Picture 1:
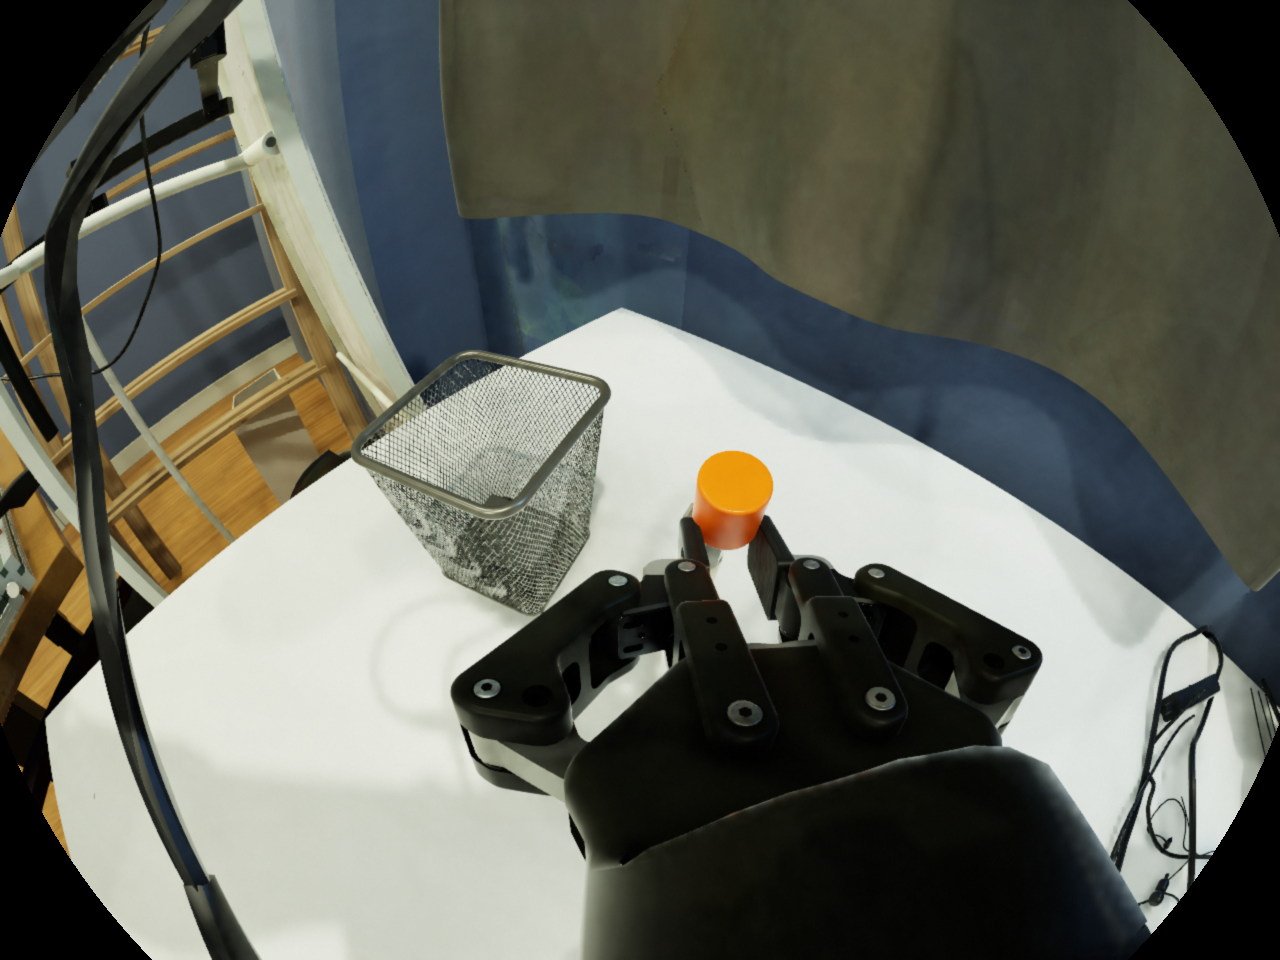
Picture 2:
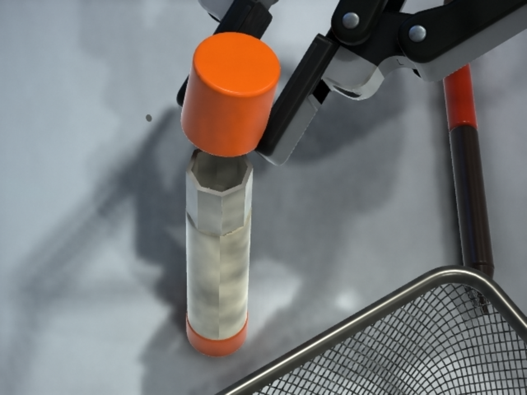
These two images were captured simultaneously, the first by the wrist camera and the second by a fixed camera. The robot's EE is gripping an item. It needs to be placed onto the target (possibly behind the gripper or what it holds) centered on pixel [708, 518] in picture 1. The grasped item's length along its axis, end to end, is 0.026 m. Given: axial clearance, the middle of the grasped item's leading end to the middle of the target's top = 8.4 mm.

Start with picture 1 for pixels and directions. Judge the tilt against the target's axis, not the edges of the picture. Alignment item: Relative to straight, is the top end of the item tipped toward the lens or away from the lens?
The top end is tipped 11° toward the lens.
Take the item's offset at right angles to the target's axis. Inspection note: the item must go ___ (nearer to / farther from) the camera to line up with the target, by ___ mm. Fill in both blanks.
Farther from, 6.3 mm
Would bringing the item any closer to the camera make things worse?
Yes
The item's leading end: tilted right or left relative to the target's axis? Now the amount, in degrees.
0°
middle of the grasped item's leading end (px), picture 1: (725,520)
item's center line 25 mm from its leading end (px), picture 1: (735,482)
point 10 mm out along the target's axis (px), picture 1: (712,501)
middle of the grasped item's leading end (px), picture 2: (222,126)
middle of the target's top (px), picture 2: (219,168)
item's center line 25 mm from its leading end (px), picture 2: (236,65)
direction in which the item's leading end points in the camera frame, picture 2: [-0.17, 0.63, 0.76]
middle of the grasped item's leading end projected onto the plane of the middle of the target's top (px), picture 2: (222,142)
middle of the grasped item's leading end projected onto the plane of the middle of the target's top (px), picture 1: (721,534)
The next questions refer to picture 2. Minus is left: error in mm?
0.6 mm
